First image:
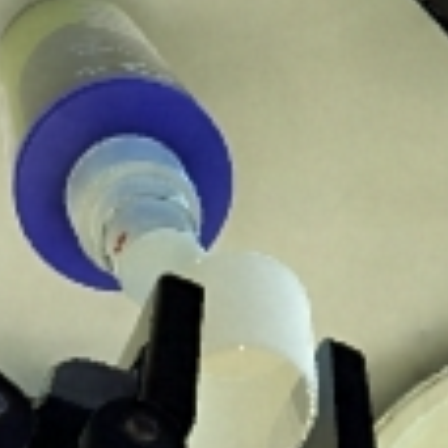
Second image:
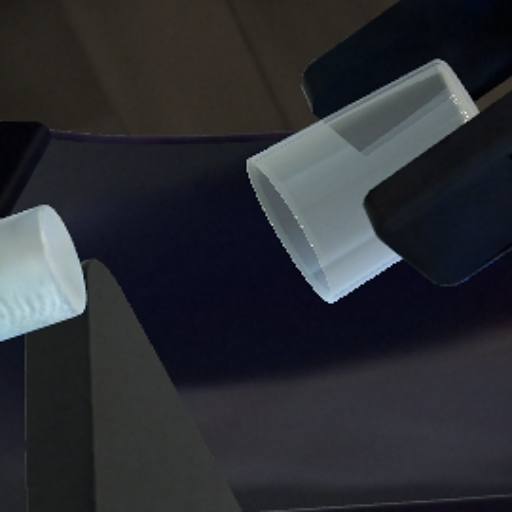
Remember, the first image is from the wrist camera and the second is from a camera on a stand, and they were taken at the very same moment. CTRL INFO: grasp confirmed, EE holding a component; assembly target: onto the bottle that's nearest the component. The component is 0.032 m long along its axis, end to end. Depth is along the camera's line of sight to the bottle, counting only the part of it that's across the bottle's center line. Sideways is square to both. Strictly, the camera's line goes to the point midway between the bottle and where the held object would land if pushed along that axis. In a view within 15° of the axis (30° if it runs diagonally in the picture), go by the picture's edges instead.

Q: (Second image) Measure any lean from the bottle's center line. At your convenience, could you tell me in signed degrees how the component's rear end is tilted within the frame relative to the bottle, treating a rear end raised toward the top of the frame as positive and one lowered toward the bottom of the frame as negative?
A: +10.8°
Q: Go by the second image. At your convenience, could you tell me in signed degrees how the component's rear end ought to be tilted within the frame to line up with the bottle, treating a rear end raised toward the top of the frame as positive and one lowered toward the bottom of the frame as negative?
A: -10.8°
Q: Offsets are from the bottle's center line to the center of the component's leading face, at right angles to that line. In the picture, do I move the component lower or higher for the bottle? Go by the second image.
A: Move it higher in the picture.
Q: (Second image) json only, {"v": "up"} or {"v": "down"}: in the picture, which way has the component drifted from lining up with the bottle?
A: {"v": "down"}
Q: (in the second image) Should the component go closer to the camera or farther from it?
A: Closer
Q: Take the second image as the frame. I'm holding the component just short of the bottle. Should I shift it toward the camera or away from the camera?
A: I should shift it toward the camera.
